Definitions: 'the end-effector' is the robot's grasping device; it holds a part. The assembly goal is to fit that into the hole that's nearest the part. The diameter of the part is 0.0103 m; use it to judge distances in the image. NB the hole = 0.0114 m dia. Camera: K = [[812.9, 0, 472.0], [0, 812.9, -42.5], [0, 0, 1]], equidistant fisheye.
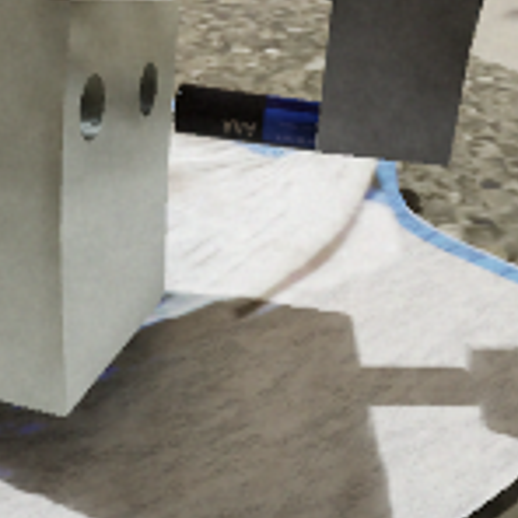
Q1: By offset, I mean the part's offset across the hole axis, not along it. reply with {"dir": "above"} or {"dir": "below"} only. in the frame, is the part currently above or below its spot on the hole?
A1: {"dir": "below"}
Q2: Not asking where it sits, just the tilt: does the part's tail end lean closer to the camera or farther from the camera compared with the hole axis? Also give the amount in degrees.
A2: Farther, 7 degrees
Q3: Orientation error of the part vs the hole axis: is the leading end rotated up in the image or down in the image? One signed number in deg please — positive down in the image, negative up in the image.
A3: -1
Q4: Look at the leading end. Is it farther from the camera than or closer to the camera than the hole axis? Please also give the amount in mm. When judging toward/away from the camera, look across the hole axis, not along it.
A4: Hard to tell from this view: somewhere between 5.0 mm closer and 5.0 mm farther. I'd look again from closer, or from another side.
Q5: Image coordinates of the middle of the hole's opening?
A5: (148, 89)
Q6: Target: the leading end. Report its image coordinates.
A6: (176, 107)
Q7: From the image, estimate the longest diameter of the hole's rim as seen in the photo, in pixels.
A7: 56 px
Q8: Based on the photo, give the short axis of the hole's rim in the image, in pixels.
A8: 17 px
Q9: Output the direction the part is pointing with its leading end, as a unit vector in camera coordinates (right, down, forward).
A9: [-0.97, -0.14, -0.18]
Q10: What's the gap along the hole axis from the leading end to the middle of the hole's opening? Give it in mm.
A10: 6.9 mm
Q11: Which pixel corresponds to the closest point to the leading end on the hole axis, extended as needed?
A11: (180, 93)
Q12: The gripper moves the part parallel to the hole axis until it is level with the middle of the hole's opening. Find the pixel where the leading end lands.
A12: (143, 102)
